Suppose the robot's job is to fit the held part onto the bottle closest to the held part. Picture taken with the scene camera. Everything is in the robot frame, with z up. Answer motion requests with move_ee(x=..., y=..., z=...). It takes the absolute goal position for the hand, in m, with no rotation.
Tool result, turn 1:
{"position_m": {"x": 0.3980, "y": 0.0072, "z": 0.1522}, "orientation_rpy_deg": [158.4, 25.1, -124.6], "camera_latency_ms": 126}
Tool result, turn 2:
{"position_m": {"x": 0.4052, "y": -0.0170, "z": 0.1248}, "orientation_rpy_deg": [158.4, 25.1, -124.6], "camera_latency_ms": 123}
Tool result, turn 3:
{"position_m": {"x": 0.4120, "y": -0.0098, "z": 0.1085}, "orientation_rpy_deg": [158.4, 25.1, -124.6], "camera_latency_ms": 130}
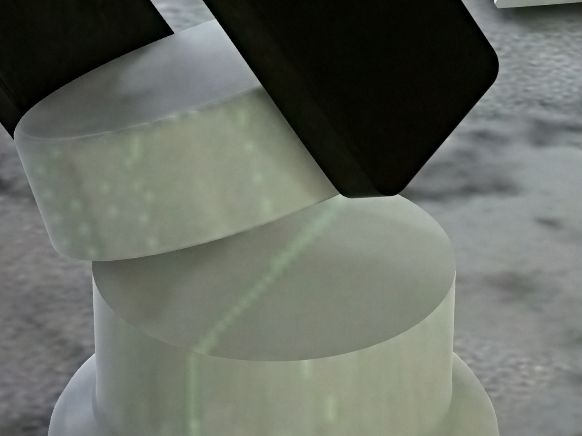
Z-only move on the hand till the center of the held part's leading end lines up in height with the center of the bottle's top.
move_ee(x=0.4120, y=-0.0098, z=0.0950)
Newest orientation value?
[158.4, 25.1, -124.6]
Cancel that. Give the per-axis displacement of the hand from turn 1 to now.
{"x": 0.0140, "y": -0.0170, "z": -0.0437}
